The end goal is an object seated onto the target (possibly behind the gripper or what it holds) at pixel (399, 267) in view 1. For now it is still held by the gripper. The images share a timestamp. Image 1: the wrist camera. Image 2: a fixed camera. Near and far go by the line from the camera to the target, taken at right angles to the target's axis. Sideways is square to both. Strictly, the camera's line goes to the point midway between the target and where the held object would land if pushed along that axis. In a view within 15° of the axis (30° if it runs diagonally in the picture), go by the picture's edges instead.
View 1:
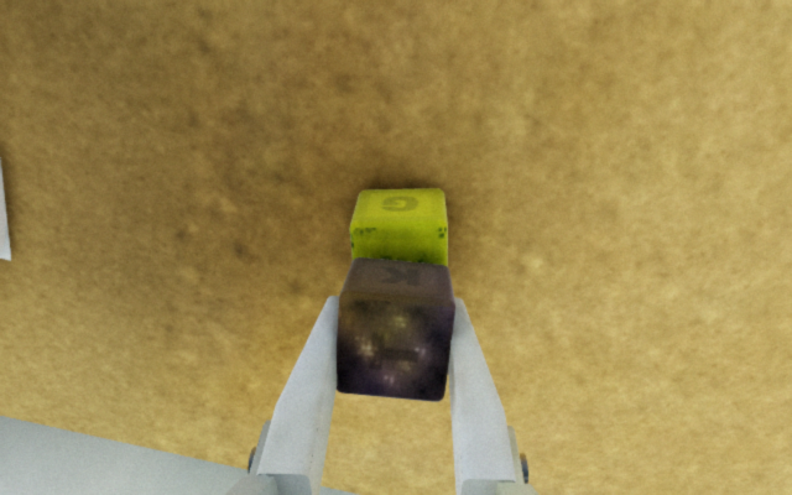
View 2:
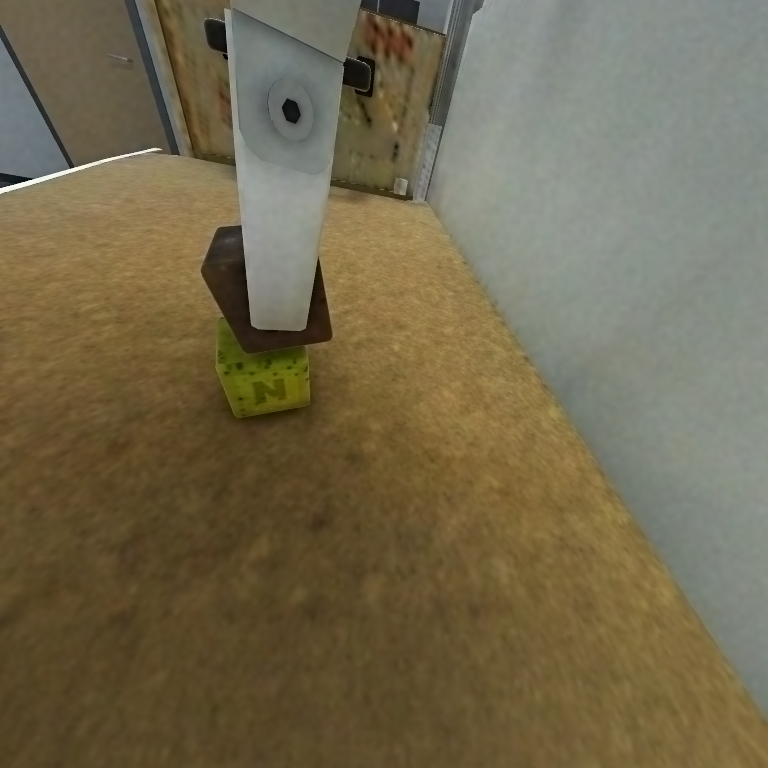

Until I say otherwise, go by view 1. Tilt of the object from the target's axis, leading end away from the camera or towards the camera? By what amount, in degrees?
10° away
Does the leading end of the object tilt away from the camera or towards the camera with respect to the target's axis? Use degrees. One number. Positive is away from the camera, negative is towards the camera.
+10
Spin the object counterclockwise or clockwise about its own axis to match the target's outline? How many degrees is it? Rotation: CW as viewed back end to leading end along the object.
7° counterclockwise
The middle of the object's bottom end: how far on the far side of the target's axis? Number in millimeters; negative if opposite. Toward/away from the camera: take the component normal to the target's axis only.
+12.9
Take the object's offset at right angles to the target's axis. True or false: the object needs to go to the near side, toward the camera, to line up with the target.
True
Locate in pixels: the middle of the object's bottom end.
(397,303)
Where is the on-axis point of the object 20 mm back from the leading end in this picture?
(395,327)
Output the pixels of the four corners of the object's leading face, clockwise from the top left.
(353,255), (449,263), (438,349), (348,340)
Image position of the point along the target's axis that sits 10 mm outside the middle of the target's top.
(398,281)
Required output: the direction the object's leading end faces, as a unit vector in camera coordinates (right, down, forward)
[0.04, -0.31, 0.95]
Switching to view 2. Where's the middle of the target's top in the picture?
(260,334)
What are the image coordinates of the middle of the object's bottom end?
(289,324)
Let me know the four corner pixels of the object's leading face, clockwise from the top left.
(251,308), (324,298), (333,343), (245,357)
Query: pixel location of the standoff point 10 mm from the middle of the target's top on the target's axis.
(257,315)
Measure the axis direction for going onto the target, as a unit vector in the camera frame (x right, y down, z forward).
[-0.17, 0.68, 0.71]
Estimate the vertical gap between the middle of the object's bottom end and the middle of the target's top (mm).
5.4
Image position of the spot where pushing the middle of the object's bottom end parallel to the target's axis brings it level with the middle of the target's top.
(290,334)
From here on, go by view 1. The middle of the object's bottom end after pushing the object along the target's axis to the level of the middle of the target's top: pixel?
(397,295)
